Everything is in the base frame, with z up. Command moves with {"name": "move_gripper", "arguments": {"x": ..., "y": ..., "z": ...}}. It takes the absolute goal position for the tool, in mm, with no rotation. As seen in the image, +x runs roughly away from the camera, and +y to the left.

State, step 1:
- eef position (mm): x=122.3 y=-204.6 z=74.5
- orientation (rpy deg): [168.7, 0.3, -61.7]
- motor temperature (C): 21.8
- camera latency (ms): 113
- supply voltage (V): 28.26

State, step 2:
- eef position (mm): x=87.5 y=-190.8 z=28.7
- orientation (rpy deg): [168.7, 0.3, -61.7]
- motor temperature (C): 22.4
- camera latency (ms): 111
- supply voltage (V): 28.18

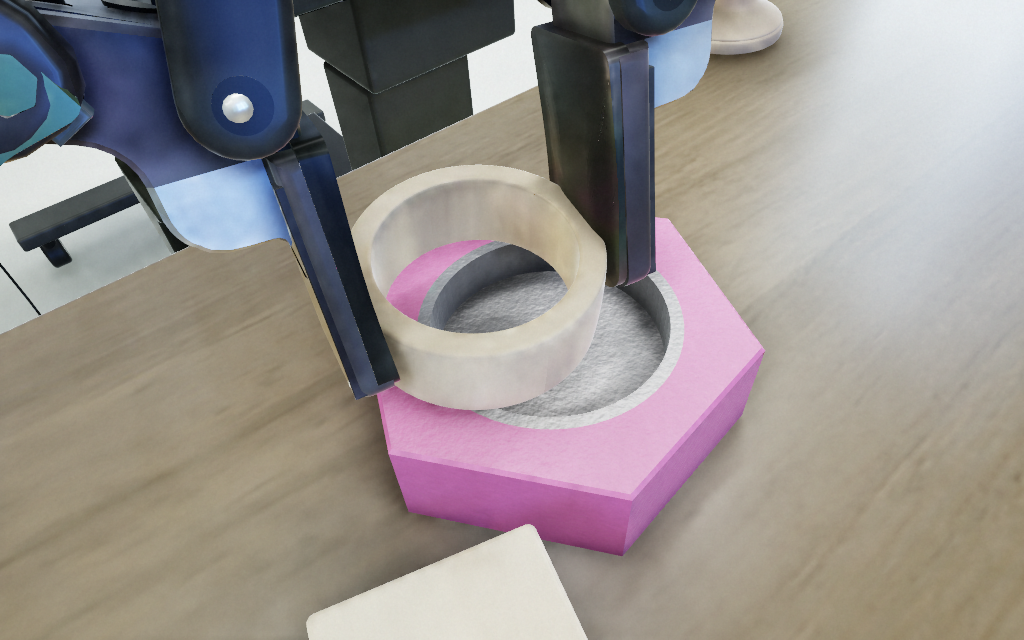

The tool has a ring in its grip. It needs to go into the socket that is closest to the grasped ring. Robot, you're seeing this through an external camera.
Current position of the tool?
x=87.5 y=-190.8 z=28.7
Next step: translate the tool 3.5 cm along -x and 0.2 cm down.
{"name": "move_gripper", "arguments": {"x": 52.5, "y": -190.8, "z": 26.7}}
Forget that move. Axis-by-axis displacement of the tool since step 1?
x=-34.8 y=13.8 z=-45.8
